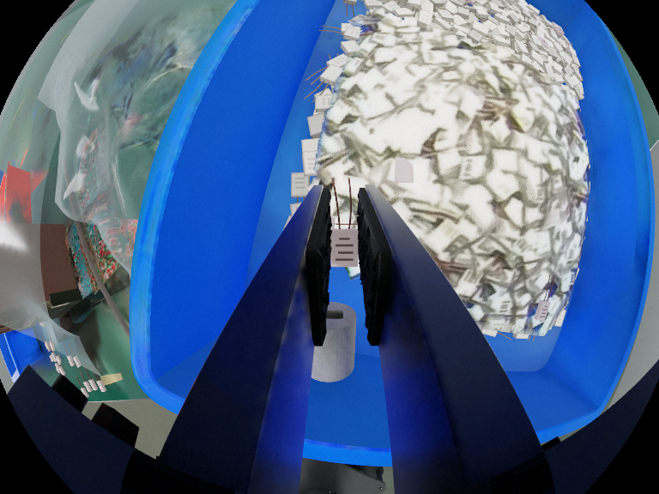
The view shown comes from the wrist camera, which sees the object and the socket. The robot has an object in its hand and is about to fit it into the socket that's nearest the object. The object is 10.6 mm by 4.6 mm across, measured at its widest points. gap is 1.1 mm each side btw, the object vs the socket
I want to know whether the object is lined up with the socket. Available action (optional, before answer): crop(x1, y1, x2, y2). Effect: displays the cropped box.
crop(190, 150, 410, 370)
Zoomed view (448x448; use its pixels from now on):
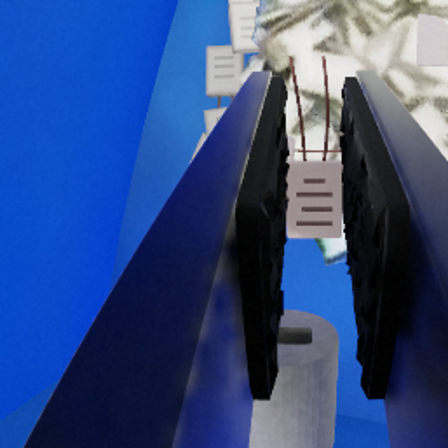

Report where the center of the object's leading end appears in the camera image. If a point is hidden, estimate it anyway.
(314, 235)

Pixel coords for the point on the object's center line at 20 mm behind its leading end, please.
(314, 132)

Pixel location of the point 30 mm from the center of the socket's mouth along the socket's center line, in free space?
(278, 193)

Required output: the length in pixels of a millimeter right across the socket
4.8

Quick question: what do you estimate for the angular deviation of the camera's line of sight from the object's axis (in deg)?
72°

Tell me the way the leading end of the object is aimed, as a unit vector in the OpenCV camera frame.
[0.02, 0.97, 0.23]

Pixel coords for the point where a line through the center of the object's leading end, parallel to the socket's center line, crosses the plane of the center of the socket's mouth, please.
(313, 329)

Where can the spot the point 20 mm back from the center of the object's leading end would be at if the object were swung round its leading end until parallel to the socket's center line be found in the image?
(314, 132)

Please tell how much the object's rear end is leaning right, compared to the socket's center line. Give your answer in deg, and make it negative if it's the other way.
0

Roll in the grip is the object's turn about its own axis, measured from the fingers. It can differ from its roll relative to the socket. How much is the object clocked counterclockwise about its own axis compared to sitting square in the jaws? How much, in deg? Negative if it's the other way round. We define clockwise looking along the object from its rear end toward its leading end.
-2

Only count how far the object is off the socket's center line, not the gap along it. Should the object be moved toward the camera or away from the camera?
toward the camera

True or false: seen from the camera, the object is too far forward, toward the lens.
False
